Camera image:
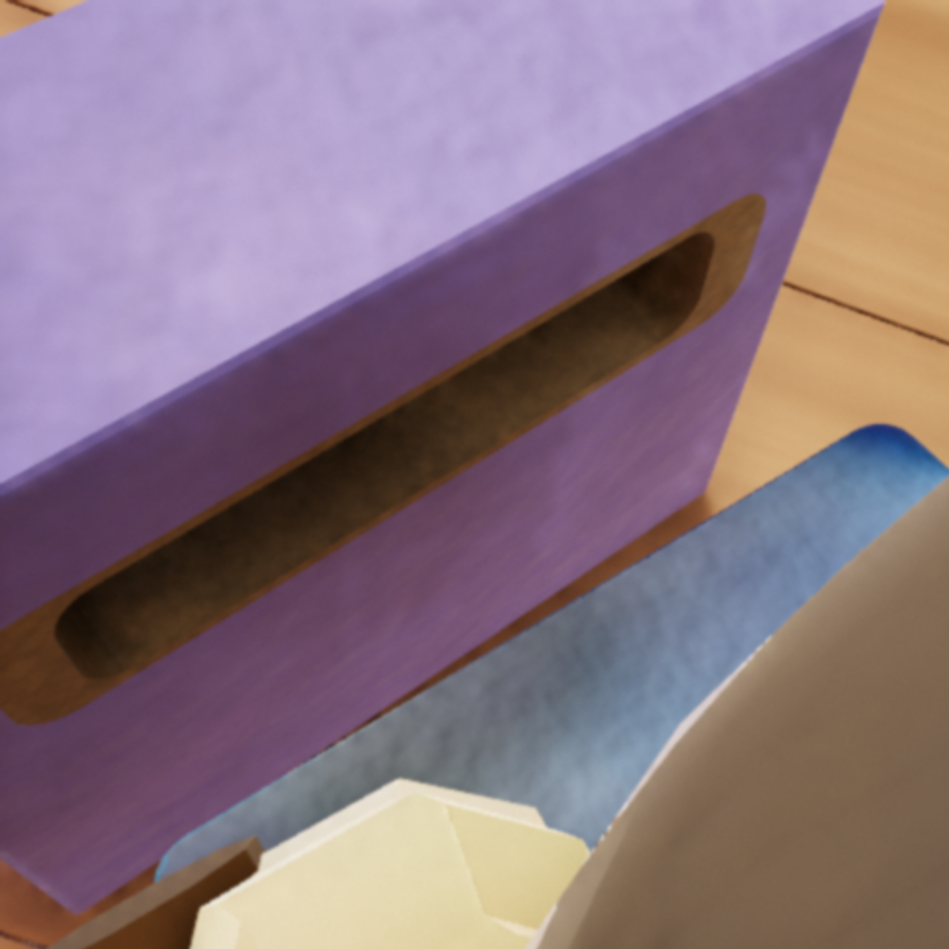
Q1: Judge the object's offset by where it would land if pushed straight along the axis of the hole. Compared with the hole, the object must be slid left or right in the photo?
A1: Right
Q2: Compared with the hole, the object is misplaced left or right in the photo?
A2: Left
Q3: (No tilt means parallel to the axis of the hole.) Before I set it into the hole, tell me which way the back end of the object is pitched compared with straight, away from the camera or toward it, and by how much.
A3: Toward the camera by 15°
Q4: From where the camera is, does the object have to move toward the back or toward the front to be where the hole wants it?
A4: back
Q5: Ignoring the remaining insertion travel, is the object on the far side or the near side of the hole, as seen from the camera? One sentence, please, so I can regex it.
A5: It is on the near side.
